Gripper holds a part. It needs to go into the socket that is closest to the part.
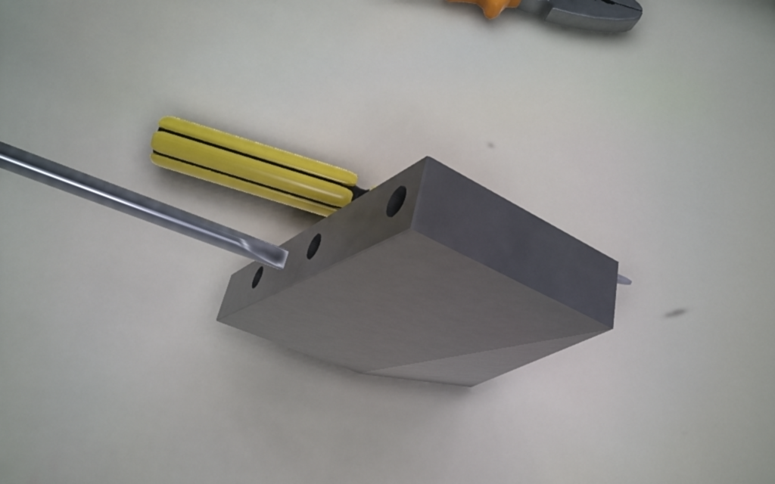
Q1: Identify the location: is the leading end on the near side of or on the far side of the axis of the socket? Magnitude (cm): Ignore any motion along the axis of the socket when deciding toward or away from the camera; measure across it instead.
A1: 0.01 cm to the far side
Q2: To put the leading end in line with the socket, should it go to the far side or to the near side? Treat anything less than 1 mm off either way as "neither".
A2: neither
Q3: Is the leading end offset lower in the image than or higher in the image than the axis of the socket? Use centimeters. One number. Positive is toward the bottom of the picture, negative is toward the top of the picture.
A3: 0.56
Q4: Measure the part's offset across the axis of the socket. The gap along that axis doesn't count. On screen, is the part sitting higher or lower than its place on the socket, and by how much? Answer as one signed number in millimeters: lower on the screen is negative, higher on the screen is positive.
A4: -5.6 mm
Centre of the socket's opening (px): (313, 246)
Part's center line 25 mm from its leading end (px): (178, 220)
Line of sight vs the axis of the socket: 71 degrees
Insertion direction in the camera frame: [0.82, 0.39, 0.42]
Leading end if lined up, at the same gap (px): (295, 238)
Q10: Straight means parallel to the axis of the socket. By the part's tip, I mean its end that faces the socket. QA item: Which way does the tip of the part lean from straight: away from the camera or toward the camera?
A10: The tip leans 6° toward the camera.
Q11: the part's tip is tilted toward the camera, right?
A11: yes
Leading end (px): (285, 260)
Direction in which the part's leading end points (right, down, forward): [0.88, 0.35, 0.32]
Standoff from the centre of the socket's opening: 0.49 cm
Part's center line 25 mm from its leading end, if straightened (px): (182, 215)
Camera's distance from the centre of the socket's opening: 15.6 cm
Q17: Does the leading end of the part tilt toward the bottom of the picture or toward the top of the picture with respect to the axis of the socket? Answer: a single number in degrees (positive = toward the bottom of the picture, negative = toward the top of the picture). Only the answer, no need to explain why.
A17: -3
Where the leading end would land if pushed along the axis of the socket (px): (304, 268)
